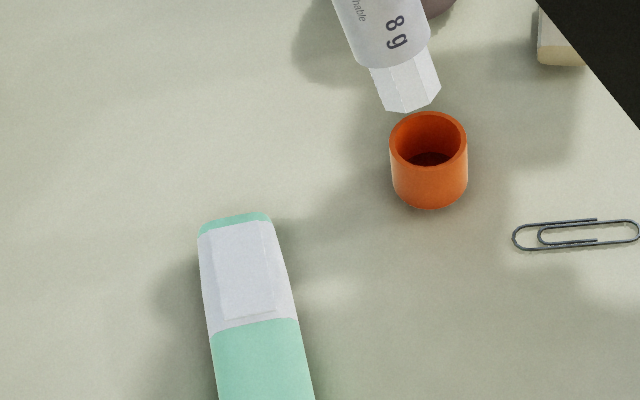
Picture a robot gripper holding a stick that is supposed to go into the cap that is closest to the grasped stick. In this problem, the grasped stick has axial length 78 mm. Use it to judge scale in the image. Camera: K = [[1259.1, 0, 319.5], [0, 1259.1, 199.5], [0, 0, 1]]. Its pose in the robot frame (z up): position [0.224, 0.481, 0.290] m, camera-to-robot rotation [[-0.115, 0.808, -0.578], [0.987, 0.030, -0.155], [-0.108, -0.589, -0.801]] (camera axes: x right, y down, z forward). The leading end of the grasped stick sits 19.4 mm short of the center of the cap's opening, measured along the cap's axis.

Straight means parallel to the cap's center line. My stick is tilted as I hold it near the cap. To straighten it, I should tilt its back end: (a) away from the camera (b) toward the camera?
b
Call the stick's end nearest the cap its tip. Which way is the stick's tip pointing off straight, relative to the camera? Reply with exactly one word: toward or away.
toward
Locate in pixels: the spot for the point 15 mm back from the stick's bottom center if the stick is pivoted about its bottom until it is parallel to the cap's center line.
[407, 53]
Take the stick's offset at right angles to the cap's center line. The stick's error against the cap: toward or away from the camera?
Away
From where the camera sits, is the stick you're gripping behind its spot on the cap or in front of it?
Behind
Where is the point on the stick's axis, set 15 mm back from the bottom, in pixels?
[393, 47]
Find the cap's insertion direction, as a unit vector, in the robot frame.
[0.00, 0.00, -1.00]
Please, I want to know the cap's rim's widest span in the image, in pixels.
67
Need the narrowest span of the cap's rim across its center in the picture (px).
52
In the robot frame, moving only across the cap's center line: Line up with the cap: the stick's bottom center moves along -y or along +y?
+y
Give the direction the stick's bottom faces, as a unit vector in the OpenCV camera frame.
[0.33, 0.70, 0.63]
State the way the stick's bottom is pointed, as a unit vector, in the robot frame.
[0.16, 0.25, -0.95]
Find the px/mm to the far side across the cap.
2.8
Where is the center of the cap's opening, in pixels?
[427, 140]
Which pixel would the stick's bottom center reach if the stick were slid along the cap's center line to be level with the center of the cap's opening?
[414, 138]
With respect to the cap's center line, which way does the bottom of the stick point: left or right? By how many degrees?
13 degrees right
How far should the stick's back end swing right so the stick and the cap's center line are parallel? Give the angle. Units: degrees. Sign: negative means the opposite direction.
+13
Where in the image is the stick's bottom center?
[410, 92]
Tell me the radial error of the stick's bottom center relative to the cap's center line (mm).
3.8
